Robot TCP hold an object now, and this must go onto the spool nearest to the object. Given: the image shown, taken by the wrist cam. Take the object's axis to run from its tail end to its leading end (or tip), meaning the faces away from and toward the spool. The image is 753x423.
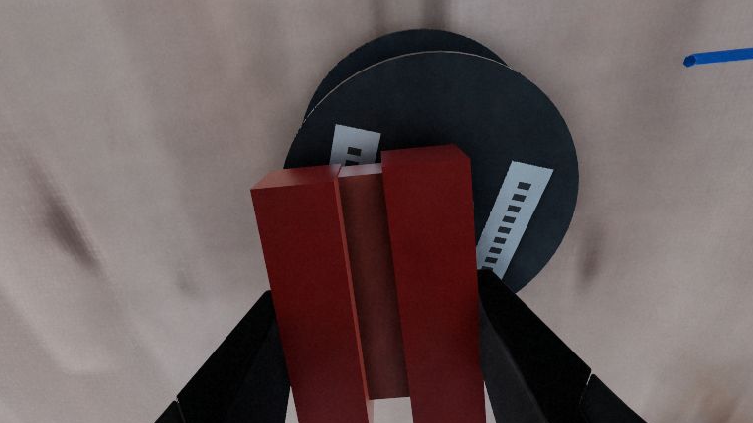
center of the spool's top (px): (426, 215)
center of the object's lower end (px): (374, 293)
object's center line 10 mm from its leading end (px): (374, 313)
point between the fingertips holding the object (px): (379, 298)
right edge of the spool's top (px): (579, 199)
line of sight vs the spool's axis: 28°
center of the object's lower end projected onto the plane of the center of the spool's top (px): (374, 271)
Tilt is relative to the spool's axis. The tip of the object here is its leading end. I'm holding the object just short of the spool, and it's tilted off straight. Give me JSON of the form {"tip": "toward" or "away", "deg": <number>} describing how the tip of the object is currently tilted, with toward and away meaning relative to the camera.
{"tip": "away", "deg": 11}
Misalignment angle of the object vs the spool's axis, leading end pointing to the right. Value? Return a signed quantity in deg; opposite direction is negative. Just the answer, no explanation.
-1
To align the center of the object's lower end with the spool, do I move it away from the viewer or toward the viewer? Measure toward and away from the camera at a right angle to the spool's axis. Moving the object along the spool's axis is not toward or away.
toward
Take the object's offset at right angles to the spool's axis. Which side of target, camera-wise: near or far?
Far.
